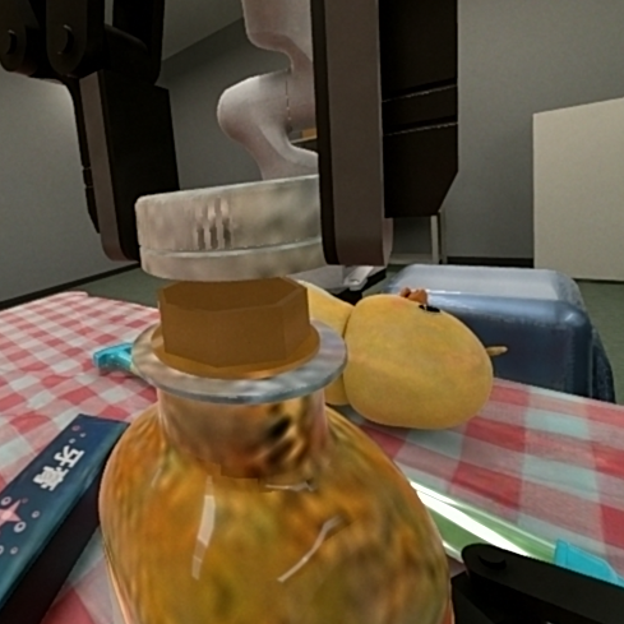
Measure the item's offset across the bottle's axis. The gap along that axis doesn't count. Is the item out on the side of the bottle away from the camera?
No
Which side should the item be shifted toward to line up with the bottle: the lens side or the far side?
the far side
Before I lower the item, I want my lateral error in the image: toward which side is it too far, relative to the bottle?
The right.
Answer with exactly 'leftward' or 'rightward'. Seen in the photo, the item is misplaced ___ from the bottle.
rightward
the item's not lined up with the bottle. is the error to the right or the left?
to the right
